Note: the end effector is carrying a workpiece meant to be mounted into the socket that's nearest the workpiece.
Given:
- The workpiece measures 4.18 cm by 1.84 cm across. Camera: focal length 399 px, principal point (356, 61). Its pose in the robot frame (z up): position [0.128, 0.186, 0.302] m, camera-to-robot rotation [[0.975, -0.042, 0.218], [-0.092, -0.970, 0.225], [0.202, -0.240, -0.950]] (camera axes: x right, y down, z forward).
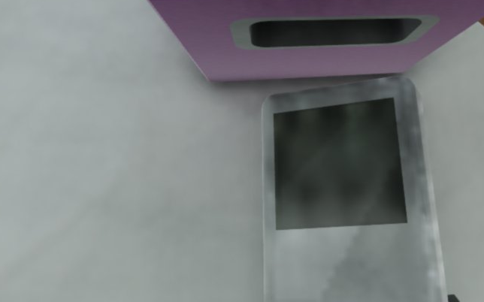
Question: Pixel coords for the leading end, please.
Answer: (341, 89)

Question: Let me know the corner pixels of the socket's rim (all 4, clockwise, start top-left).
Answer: (247, 21), (427, 17), (400, 42), (252, 47)

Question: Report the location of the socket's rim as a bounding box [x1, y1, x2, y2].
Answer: [247, 17, 427, 47]

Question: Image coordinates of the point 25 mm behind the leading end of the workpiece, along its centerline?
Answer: (347, 184)

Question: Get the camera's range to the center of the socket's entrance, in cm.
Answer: 11.5 cm

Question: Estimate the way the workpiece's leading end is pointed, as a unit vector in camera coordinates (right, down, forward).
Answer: [-0.08, -0.95, 0.29]

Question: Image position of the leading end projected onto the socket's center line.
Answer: (340, 90)

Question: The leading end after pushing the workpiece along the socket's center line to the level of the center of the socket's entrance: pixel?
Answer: (336, 31)

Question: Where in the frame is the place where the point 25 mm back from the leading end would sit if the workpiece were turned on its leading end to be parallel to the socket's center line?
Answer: (349, 184)

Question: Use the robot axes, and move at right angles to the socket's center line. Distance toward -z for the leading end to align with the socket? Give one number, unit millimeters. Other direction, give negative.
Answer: 2

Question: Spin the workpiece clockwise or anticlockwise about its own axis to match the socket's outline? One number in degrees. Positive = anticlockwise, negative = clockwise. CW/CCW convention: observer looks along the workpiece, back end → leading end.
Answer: -28

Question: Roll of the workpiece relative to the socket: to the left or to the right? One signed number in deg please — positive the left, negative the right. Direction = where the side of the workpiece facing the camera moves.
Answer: 28

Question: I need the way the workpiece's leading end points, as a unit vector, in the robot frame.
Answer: [0.02, 1.00, -0.06]

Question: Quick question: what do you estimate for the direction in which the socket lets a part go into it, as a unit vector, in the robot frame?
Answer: [0.00, 1.00, 0.00]

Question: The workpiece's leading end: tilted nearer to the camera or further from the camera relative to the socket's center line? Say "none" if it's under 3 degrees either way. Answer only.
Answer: further

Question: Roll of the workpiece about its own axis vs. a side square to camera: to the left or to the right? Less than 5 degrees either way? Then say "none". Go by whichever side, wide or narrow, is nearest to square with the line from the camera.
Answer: left

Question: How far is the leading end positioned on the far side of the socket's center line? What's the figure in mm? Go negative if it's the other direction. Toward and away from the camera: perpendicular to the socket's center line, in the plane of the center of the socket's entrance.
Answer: -2

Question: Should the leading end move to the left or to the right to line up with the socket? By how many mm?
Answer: 0 mm

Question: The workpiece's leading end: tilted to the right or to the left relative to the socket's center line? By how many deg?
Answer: 1 degree right
